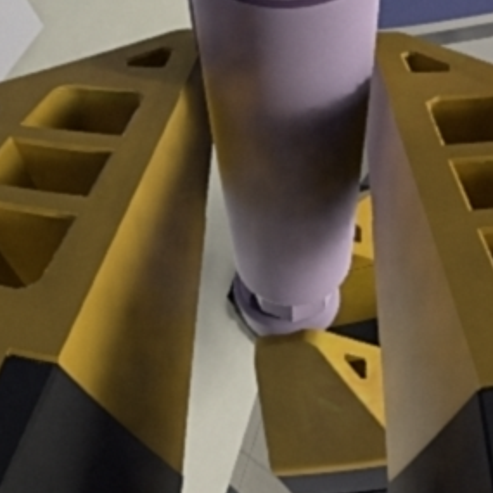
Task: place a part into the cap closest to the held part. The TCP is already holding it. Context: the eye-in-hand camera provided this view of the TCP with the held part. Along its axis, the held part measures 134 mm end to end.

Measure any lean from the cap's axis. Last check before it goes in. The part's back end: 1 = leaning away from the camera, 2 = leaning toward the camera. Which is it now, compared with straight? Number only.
2
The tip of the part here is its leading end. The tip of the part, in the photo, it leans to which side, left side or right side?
left
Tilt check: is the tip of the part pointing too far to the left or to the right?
left
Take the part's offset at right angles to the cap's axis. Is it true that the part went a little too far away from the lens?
No
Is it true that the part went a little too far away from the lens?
No
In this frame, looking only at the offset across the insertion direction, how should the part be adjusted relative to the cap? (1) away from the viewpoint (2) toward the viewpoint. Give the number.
1
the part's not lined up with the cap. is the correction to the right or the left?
to the left
